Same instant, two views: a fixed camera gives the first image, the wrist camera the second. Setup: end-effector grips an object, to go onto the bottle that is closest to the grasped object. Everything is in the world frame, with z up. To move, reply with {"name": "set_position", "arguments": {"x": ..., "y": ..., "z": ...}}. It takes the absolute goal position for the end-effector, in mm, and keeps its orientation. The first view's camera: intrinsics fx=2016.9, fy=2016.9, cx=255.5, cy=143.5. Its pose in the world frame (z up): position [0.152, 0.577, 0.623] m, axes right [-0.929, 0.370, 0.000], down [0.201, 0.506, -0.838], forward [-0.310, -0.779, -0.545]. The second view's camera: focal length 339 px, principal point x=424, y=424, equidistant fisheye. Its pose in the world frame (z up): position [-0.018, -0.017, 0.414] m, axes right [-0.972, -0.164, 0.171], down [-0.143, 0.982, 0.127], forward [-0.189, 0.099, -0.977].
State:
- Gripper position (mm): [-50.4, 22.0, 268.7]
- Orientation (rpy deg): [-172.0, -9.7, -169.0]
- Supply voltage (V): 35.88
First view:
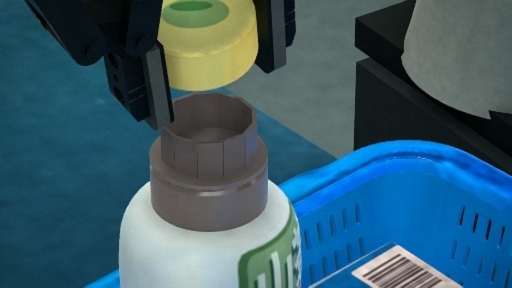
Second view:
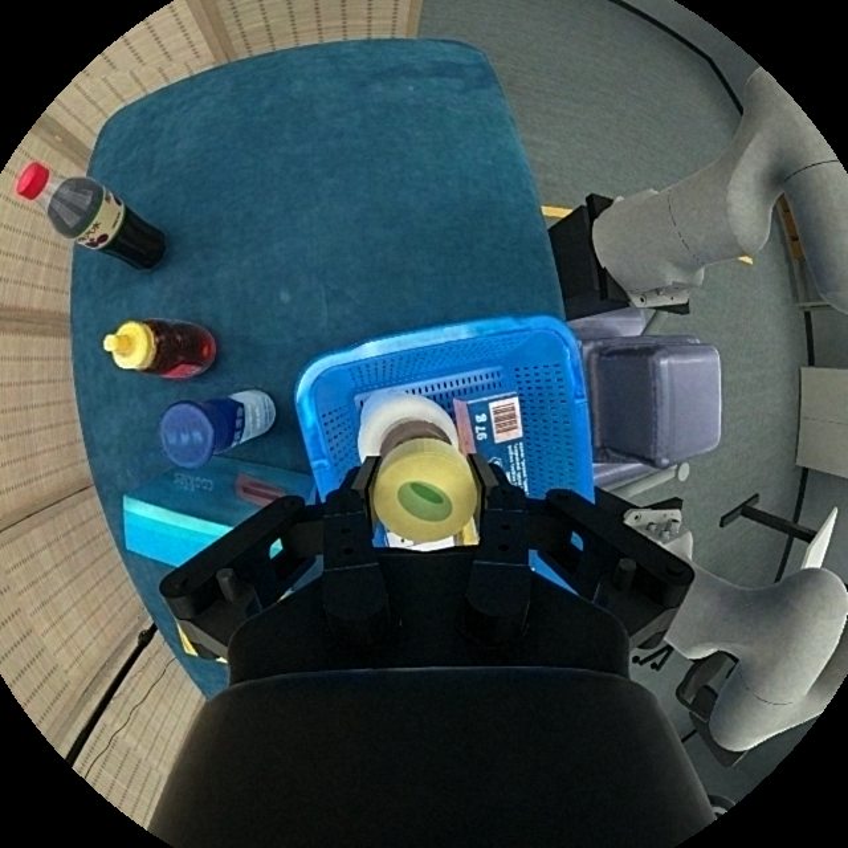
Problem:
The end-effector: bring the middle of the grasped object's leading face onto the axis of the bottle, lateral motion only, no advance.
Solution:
{"name": "set_position", "arguments": {"x": -53.6, "y": 21.1, "z": 268.7}}
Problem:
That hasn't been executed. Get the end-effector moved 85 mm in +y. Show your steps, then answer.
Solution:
Now at [-50.4, 22.0, 268.7]
Move by [0.0, 85.0, 0.0]
x: -50.4 + 0.0 = -50.4
y: 22.0 + 85.0 = 107.0
z: 268.7 + 0.0 = 268.7
Final answer: {"name": "set_position", "arguments": {"x": -50.4, "y": 107.0, "z": 268.7}}
